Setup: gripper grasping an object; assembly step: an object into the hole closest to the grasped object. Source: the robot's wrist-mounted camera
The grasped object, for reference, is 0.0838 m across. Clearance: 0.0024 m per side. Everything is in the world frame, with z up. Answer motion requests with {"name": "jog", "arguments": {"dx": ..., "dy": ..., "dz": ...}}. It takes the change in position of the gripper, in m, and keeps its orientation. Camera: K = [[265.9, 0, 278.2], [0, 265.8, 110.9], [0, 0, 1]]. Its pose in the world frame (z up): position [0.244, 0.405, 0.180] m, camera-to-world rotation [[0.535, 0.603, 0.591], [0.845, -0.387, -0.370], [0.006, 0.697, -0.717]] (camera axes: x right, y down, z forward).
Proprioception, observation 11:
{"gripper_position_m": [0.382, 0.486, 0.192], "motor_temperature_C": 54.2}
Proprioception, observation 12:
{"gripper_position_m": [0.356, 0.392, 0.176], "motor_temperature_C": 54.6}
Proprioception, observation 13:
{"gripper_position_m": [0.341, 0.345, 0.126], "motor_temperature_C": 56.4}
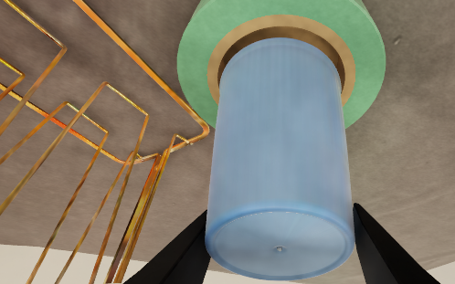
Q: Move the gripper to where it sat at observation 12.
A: {"name": "jog", "arguments": {"dx": 0.015, "dy": 0.047, "dz": 0.050}}
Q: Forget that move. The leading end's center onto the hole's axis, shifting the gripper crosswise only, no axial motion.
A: {"name": "jog", "arguments": {"dx": -0.003, "dy": 0.003, "dz": 0.000}}
